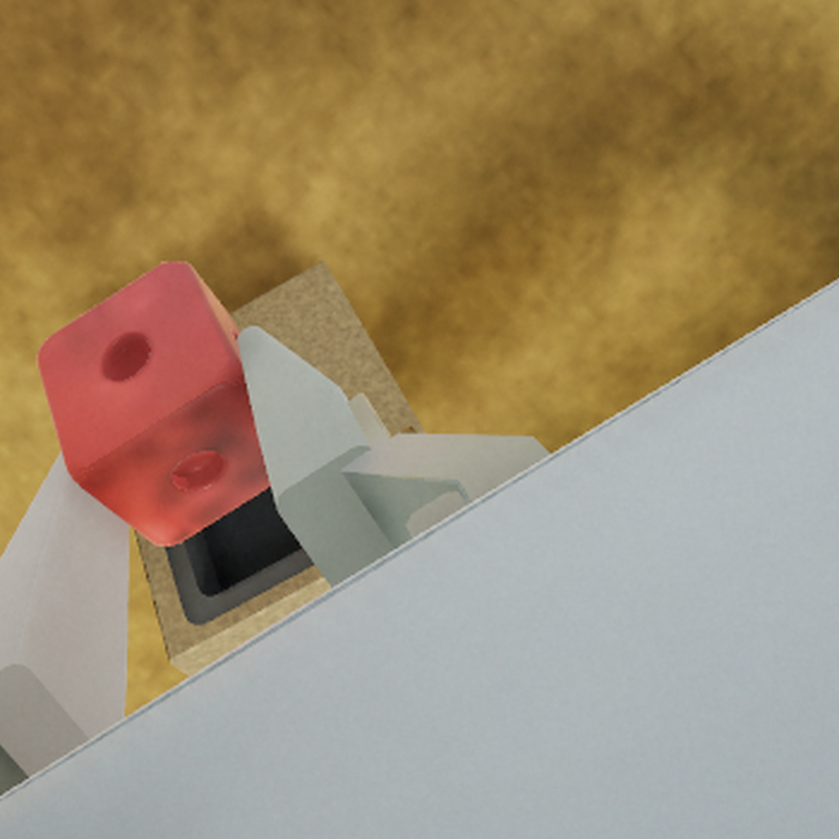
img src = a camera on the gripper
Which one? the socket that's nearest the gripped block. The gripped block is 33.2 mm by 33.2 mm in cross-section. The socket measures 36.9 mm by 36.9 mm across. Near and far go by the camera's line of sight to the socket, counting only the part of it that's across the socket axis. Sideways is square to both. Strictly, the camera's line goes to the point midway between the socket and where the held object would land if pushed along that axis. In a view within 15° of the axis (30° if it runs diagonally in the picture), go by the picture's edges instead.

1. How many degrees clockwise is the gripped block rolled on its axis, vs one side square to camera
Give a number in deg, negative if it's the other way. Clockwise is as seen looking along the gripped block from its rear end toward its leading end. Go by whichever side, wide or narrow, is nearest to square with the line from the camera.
+16
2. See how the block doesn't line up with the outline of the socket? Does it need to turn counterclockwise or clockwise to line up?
clockwise
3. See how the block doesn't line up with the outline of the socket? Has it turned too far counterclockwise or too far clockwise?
counterclockwise
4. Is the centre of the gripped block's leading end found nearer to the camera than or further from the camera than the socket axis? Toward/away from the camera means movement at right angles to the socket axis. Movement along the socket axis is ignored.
nearer
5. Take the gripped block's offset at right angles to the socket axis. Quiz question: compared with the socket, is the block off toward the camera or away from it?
Toward it
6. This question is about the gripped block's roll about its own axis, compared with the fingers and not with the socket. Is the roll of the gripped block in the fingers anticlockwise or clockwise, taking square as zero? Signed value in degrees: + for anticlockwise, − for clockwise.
0
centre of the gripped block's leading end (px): (211, 445)
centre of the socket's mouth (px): (252, 487)
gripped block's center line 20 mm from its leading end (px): (162, 394)
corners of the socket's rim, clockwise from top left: (159, 462), (297, 384), (361, 516), (202, 602)
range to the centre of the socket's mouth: 20.4 cm
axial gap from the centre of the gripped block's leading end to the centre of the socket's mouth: 26 mm
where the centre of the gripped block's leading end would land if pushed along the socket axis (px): (262, 500)
